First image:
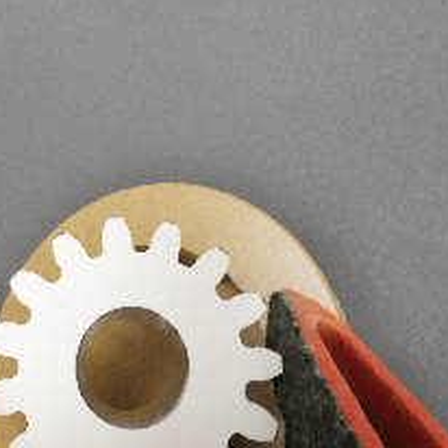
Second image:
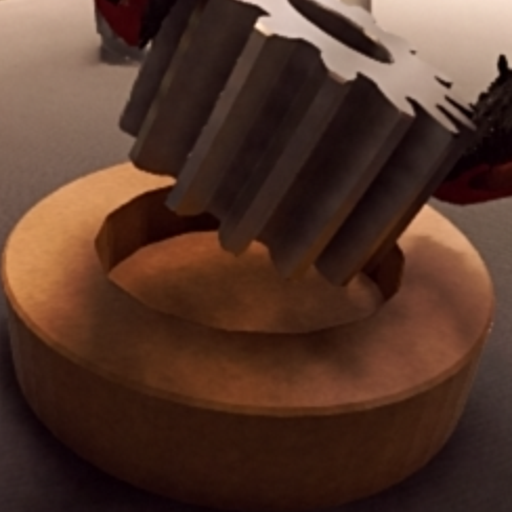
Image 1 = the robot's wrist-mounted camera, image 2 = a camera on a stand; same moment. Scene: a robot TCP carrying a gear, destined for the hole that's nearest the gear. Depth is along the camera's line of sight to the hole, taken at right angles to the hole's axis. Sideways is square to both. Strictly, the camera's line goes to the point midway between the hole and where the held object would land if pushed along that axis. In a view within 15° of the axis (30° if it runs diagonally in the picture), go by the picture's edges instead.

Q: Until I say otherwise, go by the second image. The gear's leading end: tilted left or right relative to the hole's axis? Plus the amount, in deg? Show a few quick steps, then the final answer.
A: Leading end at x=255, y=176
20 mm back along its center line: x=322, y=60
If it were straight, that would be at x=257, y=37
The difference has a component of 64.7 px right
At about 7.53 px/mm, that's 64.7 / 7.53 = 8.6 mm
Its tail end leans asin(8.6 / 20) = 25° that way, so its leading end points left
So: Left, 25°
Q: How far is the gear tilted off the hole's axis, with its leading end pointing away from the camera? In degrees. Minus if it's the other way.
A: 7
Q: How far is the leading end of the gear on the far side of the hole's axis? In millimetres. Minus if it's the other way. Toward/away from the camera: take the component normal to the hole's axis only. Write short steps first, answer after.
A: The second image: leading end at x=255, y=176, hole at x=251, y=239
The first image: leading end at x=125, y=363, hole at x=146, y=364
Let g be the gap along the axis, d the offset away from the second image's camera, and s the offset to the right in the second image
s ≈ 0.1 mm
In the second image it looks 9.0 mm out along the axis: 0.89 g + 0.46 d = 9.0
In the first image it looks 0.7 mm across the axis (down is positive): -0.96 d - 0.27 s = 0.7
Solving: g = 10.5 mm, d = -0.8 mm
So: -0.8
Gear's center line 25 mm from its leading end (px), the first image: x=132, y=365
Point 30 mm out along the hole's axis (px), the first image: x=73, y=345
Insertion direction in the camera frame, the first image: [0.42, 0.42, 0.80]
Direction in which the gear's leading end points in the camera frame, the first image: [-0.02, 0.36, 0.93]
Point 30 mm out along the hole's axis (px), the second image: x=256, y=40
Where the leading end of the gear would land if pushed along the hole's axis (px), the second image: x=251, y=242
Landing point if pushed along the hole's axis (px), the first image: x=146, y=369
